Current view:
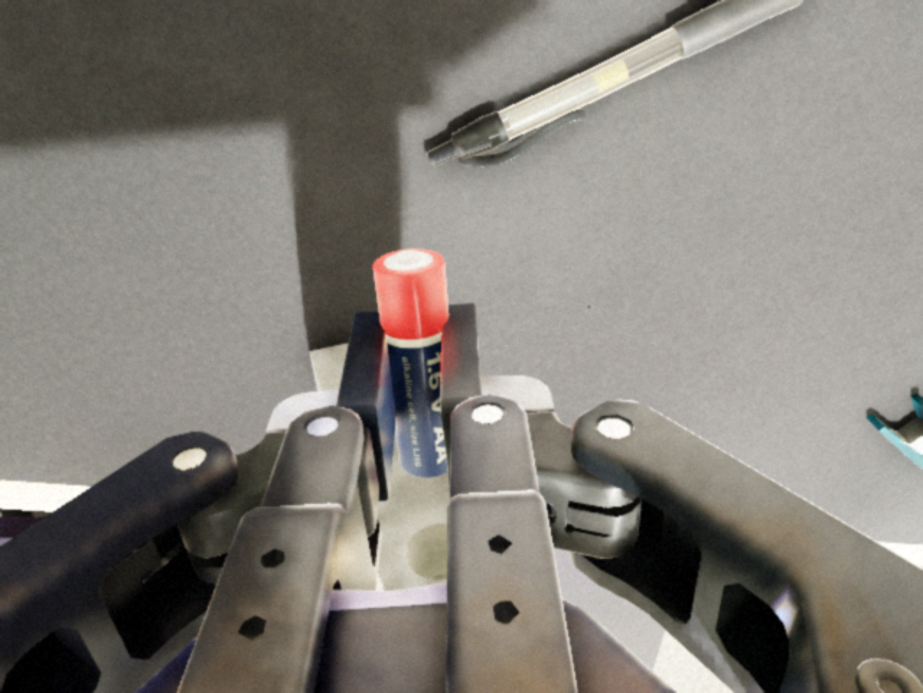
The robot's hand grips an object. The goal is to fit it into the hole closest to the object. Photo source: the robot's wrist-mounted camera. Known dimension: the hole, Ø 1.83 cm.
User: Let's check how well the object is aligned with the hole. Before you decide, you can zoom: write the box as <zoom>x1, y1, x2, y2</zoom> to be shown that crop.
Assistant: <zoom>160, 223, 630, 693</zoom>
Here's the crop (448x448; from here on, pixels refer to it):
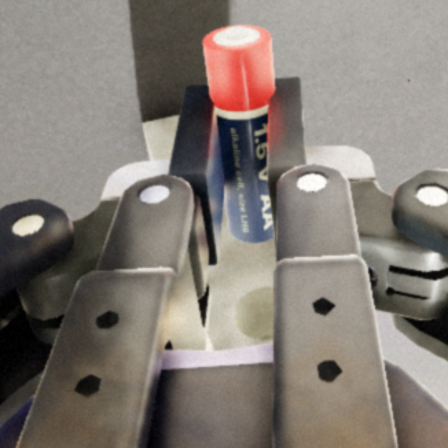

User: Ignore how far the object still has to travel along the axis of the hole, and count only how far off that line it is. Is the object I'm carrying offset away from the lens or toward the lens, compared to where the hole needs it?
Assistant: It's offset away from the lens.

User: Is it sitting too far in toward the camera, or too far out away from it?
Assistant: Too far out away from it

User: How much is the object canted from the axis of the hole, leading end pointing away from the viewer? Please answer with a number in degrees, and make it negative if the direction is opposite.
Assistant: -1
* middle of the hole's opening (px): (268, 312)
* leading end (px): (256, 226)
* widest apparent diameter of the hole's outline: 70 px
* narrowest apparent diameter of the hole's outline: 53 px
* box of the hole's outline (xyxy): [233, 286, 302, 340]
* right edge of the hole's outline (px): (302, 307)
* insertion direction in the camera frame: [0.06, 0.86, 0.51]
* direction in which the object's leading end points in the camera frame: [0.06, 0.87, 0.49]
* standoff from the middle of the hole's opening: 28 mm
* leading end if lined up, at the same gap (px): (259, 231)
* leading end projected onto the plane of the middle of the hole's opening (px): (265, 306)
